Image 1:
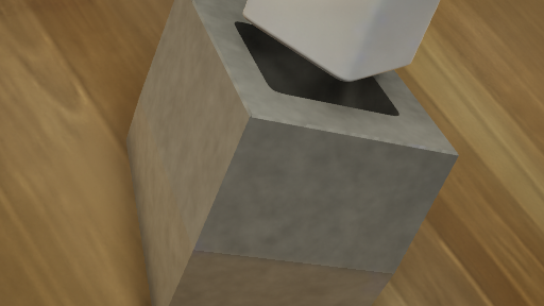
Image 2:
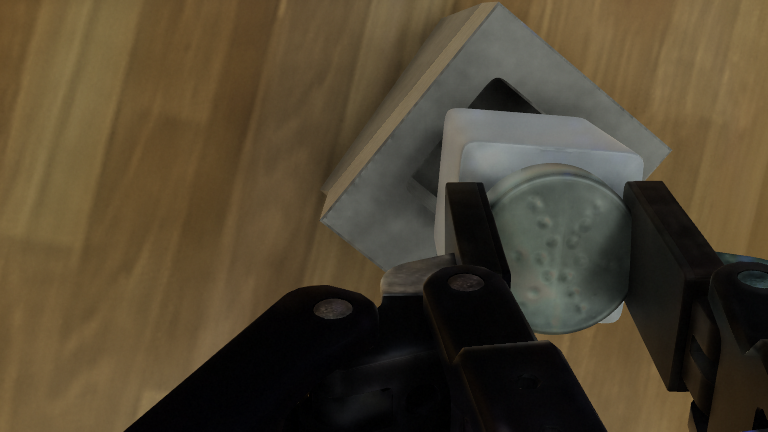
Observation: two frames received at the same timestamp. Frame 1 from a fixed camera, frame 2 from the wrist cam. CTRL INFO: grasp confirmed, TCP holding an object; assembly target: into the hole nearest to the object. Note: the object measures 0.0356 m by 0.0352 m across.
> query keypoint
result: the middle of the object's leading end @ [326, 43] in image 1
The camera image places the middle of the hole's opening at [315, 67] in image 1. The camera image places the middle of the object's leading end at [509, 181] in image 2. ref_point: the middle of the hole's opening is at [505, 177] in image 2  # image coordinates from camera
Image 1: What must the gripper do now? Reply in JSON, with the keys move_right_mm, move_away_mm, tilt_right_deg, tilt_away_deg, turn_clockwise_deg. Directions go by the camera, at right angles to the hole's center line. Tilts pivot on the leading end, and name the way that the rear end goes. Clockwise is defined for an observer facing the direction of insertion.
{"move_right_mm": -0.2, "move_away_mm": 0.2, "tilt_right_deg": 1, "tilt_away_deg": 0, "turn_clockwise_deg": 35}

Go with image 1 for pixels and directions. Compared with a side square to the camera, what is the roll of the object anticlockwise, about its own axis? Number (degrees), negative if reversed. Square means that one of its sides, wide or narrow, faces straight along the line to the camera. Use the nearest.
-26

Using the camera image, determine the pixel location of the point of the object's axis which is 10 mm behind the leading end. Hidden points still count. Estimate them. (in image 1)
[341, 9]

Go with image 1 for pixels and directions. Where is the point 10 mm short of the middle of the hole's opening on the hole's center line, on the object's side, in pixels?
[329, 34]

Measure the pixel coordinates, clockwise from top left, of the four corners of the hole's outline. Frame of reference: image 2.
[496, 72], [609, 167], [513, 276], [401, 187]

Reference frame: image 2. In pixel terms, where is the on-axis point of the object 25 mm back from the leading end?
[524, 205]

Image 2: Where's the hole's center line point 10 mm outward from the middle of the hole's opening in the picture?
[510, 184]

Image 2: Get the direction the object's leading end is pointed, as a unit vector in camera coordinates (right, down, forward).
[0.00, -0.24, 0.97]

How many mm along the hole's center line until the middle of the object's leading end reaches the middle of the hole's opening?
7.6 mm

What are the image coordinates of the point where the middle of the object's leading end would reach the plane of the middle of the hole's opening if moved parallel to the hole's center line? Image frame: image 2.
[505, 176]

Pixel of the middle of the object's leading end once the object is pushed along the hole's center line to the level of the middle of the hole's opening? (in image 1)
[315, 68]

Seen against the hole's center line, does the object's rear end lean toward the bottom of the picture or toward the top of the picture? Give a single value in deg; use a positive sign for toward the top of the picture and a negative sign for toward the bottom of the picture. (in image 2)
-1
